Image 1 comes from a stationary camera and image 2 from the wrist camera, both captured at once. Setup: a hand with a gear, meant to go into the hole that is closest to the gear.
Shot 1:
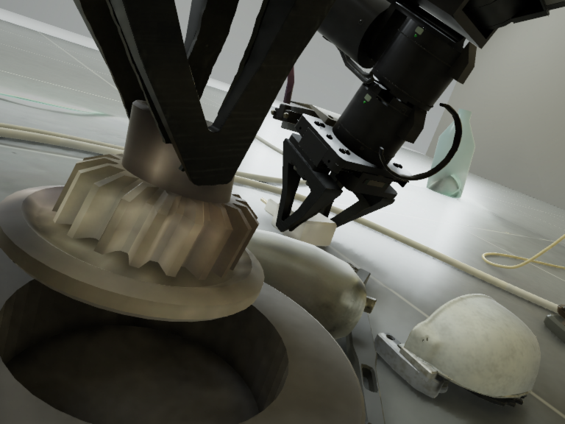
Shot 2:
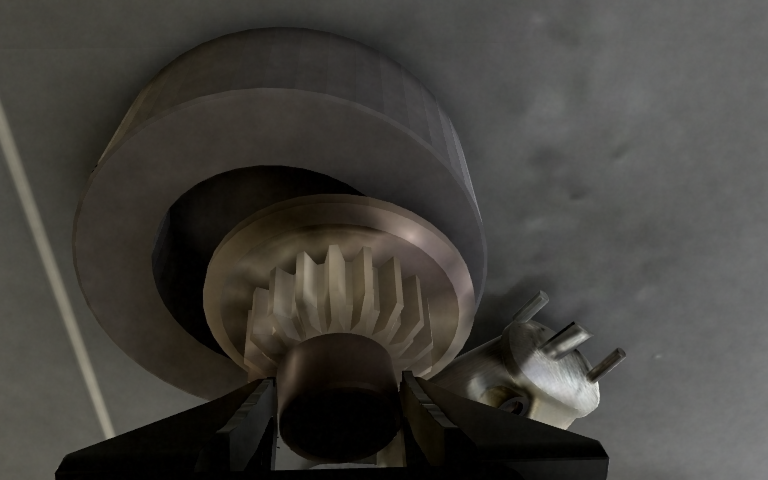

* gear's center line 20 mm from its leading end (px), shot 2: (340, 350)
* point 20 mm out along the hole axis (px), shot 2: (279, 322)
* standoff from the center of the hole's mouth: 15.0 mm
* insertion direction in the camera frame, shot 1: [-0.33, 0.91, 0.25]
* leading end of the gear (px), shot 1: (140, 253)
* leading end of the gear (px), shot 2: (341, 299)
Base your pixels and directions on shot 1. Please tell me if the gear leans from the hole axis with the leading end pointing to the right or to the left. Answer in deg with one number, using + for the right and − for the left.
-3
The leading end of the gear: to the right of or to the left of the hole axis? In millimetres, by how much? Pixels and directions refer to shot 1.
11.6 mm left
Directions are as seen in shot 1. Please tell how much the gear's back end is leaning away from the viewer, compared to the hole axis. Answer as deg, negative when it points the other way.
+1
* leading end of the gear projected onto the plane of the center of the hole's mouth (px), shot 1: (128, 294)
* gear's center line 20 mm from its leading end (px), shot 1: (160, 195)
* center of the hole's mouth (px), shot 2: (284, 279)
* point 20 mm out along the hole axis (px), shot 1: (177, 268)
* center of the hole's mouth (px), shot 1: (158, 327)
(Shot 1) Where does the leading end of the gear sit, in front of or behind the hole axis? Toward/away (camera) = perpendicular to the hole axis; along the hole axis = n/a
behind
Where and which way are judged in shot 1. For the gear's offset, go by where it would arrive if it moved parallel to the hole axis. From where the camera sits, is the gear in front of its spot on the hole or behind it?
behind
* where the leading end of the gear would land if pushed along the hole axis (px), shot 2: (341, 268)
